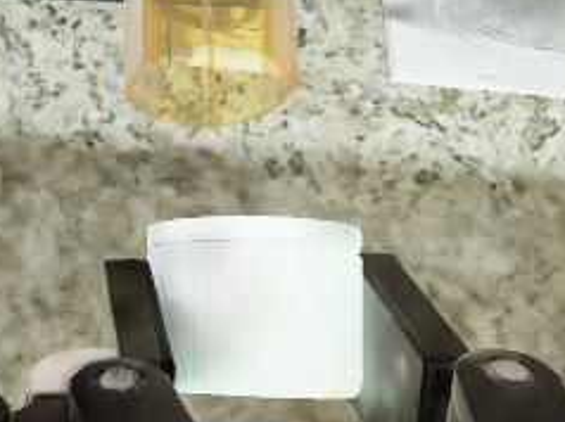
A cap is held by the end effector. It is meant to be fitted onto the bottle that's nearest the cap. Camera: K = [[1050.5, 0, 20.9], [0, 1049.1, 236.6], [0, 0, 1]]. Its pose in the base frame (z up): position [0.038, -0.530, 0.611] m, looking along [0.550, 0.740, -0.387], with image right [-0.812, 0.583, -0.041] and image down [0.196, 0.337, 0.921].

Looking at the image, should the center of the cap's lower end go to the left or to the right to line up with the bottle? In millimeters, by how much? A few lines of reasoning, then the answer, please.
Leading end at [251, 229], bottle at [209, 88]
Gap along the axis ≈ 20.8 mm
Pushed straight on, it lands at [245, 110]
Its miss has a component of 35.5 px to the right
Scale that way ≈ 6.5 px/mm
Offset = 35.5 / 6.5 = 5.5 mm
=> left, 5.5 mm
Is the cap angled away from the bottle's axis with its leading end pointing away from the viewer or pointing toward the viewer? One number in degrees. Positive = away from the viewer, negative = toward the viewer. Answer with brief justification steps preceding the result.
If it were straight, the cap would be seen about 67° from end-on
It's seen about 82° from end-on
Its back end leans 82 - 67 = 15° away from the viewer, so its leading end points toward the viewer
=> -15
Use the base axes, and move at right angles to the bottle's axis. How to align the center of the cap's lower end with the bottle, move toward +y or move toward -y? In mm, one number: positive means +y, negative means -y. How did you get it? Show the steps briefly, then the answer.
Move to the right ≈ -5.5 mm, along [-0.91, 0.41, 0.00]
Move away from the viewer ≈ -7.6 mm, along [0.41, 0.91, 0.00]
y: -5.5 × 0.41 + -7.6 × 0.91 = -9.2 mm
=> -9.2
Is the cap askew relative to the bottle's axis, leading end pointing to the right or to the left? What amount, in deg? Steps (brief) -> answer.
Leading end at [251, 229]
20 mm back along its center line: [249, 361]
If it were straight, that would be at [257, 356]
The difference has a component of 8.0 px to the left
At about 6.95 px/mm, that's 8.0 / 6.95 = 1.2 mm
Its back end leans asin(1.2 / 20) = 3° that way, so its leading end points to the right
=> right, 3°
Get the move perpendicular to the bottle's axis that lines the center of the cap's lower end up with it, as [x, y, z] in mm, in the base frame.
[1.9, -9.2, 0.0]
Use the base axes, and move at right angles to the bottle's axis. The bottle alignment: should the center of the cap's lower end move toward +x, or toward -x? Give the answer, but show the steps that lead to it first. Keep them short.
Move to the right ≈ -5.5 mm, along [-0.91, 0.41, 0.00]
Move away from the viewer ≈ -7.6 mm, along [0.41, 0.91, 0.00]
x: -5.5 × -0.91 + -7.6 × 0.41 = 1.9 mm
=> +x
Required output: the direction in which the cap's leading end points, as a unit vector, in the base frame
[-0.16, -0.22, -0.96]
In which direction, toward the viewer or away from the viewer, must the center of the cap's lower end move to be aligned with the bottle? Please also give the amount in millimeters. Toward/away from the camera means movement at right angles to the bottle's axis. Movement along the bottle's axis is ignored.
toward, 7.6 mm
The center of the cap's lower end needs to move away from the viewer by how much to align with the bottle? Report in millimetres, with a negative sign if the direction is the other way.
-7.6
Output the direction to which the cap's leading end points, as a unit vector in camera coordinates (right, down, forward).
[0.04, -0.99, 0.12]
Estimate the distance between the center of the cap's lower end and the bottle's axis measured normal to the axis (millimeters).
9.4 mm
